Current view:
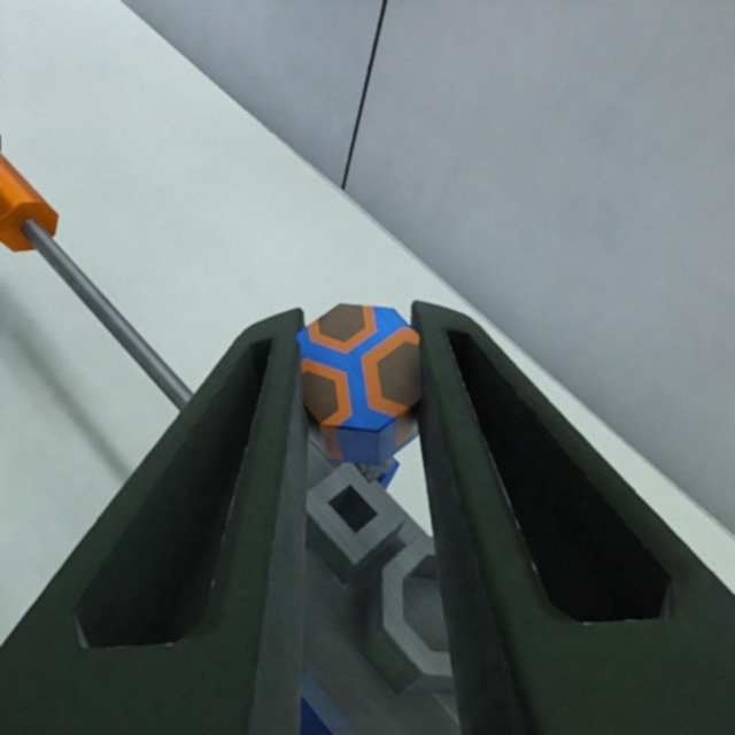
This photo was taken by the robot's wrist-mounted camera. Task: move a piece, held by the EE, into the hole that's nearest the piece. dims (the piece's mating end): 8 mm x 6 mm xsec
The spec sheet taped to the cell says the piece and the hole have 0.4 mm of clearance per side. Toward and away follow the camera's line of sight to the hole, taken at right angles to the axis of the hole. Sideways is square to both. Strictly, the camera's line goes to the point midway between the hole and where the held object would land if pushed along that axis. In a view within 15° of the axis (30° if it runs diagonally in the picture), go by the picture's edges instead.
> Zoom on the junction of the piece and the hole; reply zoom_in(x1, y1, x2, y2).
zoom_in(240, 270, 520, 550)
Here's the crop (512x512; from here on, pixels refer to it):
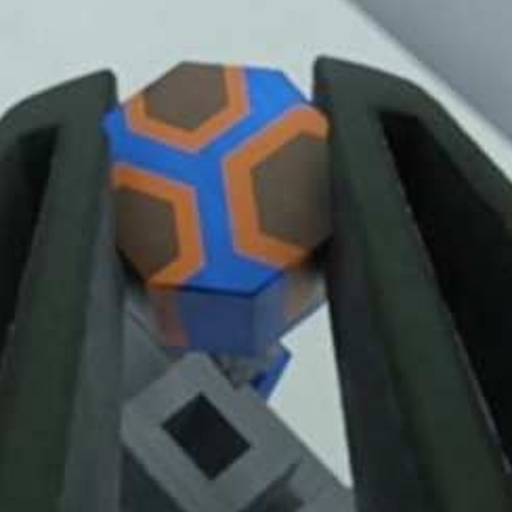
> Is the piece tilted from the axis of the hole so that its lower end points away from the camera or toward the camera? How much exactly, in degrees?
Away, 19 degrees
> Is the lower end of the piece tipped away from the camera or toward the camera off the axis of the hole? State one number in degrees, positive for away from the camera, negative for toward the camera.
+19
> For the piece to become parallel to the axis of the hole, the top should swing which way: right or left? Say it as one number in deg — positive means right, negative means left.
+7
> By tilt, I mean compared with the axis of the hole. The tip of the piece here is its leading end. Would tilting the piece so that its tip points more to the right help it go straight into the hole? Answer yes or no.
no
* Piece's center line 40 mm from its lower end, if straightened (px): [359, 70]
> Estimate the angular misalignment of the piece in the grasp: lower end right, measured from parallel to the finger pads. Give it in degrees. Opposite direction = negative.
+2
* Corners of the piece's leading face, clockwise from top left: [185, 329], [233, 293], [284, 354], [235, 393]
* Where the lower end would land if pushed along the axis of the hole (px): [191, 436]
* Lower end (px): [234, 342]
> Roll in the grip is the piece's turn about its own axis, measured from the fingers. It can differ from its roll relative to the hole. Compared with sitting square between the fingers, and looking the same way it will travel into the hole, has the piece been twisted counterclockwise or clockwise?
counterclockwise
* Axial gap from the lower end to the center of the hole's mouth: 22.1 mm
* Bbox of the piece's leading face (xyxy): [185, 293, 284, 393]
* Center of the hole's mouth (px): [206, 435]
